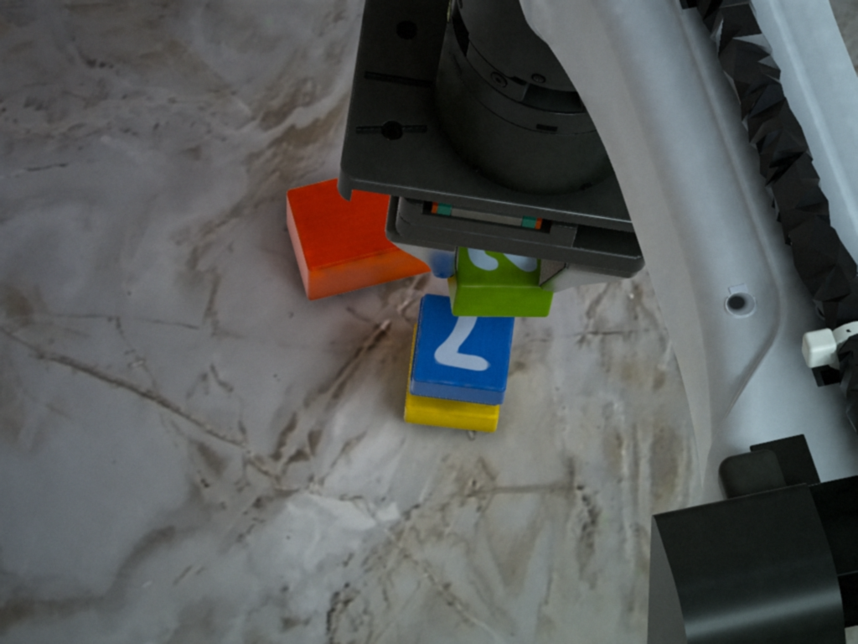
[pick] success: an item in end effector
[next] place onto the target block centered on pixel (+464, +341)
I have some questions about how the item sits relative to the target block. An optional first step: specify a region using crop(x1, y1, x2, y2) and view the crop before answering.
crop(380, 150, 660, 430)
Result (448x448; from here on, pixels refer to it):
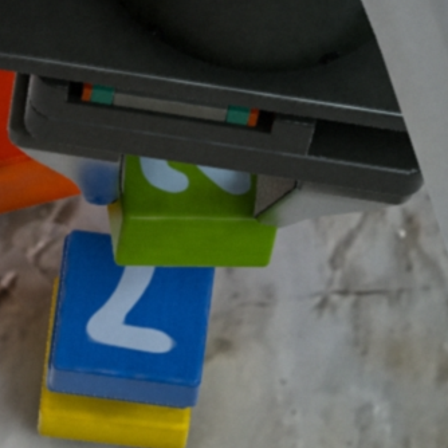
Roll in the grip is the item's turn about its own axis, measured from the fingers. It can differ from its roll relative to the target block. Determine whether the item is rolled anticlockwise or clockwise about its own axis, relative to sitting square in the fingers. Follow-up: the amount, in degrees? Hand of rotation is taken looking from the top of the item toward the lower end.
Anticlockwise, 11°
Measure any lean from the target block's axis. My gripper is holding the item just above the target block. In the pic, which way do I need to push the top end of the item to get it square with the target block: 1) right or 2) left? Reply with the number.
2
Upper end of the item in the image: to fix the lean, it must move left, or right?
left
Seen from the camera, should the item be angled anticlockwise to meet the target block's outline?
No
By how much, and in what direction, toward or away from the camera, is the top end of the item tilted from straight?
23° away from the camera
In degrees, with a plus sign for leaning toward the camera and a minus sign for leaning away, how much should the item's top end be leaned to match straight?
+23°
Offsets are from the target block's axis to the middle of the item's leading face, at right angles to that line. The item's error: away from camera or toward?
Away from the camera.
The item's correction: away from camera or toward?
Toward the camera.
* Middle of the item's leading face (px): (183, 211)
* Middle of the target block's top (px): (135, 306)
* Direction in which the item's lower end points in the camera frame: [-0.12, 0.66, 0.74]
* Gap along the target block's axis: 24.4 mm
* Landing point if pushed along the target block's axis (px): (176, 255)
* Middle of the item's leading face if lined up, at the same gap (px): (141, 262)
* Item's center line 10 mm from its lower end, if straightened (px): (186, 192)
